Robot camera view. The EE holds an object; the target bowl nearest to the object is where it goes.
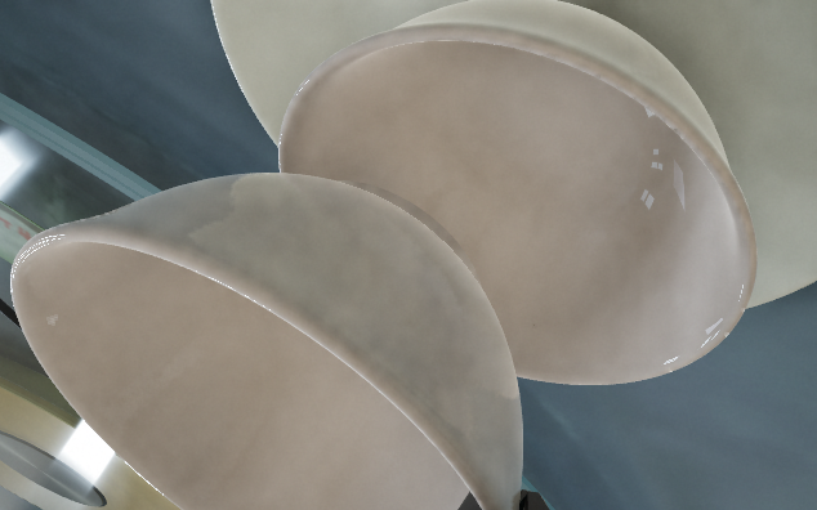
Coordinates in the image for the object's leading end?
[384, 268]
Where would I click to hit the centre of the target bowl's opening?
[495, 239]
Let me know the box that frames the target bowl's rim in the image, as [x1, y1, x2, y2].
[289, 42, 743, 378]
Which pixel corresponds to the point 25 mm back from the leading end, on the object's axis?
[327, 345]
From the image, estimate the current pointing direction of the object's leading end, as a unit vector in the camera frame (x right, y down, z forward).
[0.47, -0.65, 0.60]
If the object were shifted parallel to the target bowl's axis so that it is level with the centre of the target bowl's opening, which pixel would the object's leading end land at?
[407, 224]
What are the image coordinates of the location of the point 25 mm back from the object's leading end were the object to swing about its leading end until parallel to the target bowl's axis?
[337, 354]
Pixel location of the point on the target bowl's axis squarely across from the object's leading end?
[475, 286]
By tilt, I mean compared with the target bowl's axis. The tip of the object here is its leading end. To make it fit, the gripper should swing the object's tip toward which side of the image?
Left
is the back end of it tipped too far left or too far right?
left
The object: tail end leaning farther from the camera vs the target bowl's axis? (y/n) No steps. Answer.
No
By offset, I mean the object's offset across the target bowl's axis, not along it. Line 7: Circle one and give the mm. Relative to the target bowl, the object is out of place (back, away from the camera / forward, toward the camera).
Back, away from the camera, 9.7 mm
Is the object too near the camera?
No
